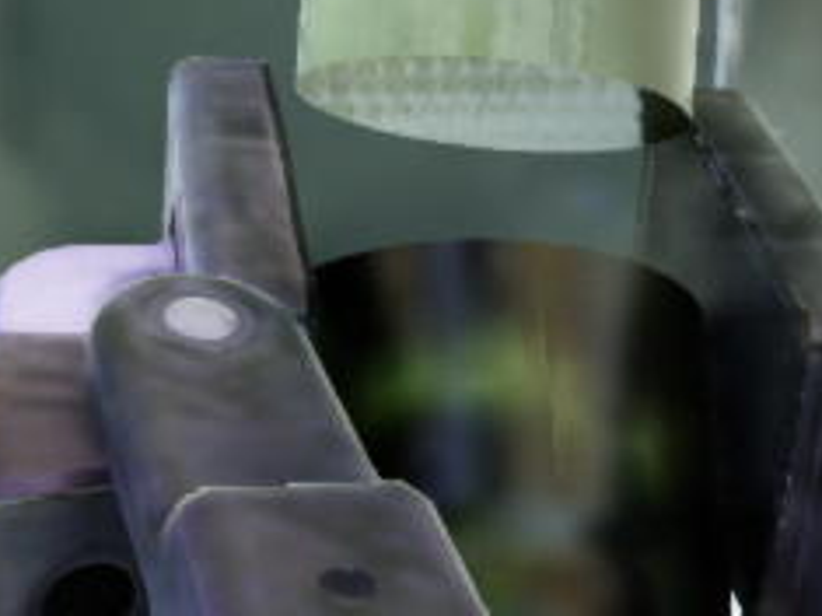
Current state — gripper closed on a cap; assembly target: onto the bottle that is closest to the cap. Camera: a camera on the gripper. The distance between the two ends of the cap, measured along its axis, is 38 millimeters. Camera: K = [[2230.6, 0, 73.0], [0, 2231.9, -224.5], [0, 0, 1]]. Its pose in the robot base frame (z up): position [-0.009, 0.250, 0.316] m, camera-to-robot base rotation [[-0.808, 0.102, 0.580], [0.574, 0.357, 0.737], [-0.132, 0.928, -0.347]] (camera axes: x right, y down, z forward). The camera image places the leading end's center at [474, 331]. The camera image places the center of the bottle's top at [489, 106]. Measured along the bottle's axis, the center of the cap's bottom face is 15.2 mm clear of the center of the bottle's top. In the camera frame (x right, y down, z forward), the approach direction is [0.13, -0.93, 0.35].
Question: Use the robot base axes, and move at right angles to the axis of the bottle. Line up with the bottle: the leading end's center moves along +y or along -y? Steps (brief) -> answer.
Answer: Move right ≈ 0.0 mm, along [-0.90, 0.44, 0.00]
Move to the far side ≈ -2.2 mm, along [0.44, 0.90, 0.00]
y: 0.0 × 0.44 + -2.2 × 0.9 = -2.0 mm
So: -y
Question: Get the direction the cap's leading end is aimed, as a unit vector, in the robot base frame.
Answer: [0.21, 0.16, -0.96]
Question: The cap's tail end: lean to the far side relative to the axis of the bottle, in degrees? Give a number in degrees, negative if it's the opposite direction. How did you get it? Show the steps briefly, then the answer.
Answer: If it were straight, the cap would be seen about 82° from end-on
It's seen about 68° from end-on
Its tail end leans 82 - 68 = 14° to the near side, so its leading end points to the far side
So: -14
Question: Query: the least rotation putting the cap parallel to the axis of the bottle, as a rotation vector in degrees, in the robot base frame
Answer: [-9, 12, 0]
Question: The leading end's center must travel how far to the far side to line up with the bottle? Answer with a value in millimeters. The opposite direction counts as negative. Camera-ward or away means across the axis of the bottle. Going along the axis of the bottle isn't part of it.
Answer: -2.2
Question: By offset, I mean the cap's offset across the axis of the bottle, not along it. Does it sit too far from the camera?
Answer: Yes.
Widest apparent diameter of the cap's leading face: 453 px
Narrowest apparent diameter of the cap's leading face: 169 px
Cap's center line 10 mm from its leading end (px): [483, 476]
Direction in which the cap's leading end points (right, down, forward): [0.05, -0.81, 0.58]
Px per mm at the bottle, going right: 14.6
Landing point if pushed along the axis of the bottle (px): [489, 113]
